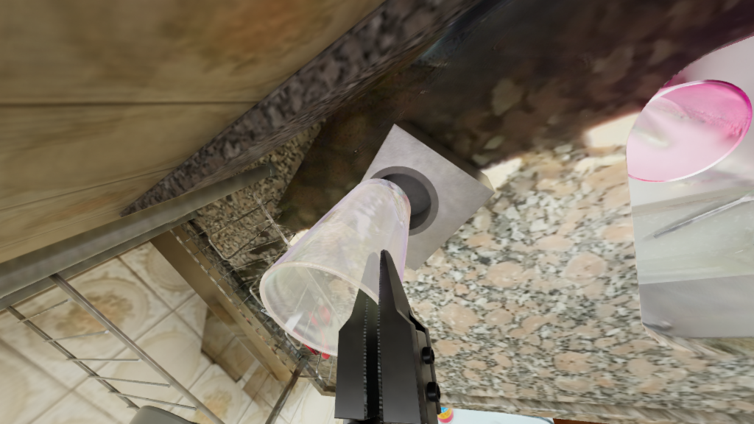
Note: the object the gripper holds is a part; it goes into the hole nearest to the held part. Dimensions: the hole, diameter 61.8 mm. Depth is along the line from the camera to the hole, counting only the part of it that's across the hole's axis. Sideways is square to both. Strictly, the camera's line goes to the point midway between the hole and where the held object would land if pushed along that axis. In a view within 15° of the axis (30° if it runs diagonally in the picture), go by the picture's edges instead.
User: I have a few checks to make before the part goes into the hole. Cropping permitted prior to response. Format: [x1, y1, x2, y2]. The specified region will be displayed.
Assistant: [200, 80, 450, 330]
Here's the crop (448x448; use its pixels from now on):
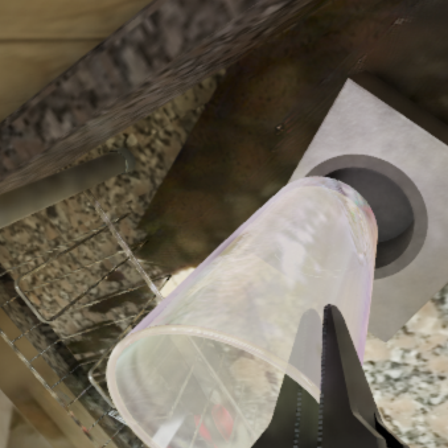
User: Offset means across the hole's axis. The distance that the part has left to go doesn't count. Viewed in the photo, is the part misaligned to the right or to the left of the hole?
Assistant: Left
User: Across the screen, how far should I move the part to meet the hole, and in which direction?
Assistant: 14.2 mm to the right
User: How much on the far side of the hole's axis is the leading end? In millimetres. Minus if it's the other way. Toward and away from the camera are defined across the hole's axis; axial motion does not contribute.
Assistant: -0.7
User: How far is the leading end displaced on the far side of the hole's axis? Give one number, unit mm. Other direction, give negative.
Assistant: -0.7
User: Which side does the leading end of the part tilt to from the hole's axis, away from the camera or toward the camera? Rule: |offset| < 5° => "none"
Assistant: none
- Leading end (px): (322, 227)
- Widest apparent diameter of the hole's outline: 113 px
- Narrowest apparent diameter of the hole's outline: 100 px
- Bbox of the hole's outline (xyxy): [303, 167, 414, 269]
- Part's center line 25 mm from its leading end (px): (308, 253)
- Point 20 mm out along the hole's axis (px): (349, 237)
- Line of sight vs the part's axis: 32°
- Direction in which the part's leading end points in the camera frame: [0.25, -0.50, 0.83]
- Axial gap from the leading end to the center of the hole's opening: 25.1 mm
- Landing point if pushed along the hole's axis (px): (334, 208)
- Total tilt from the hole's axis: 4°
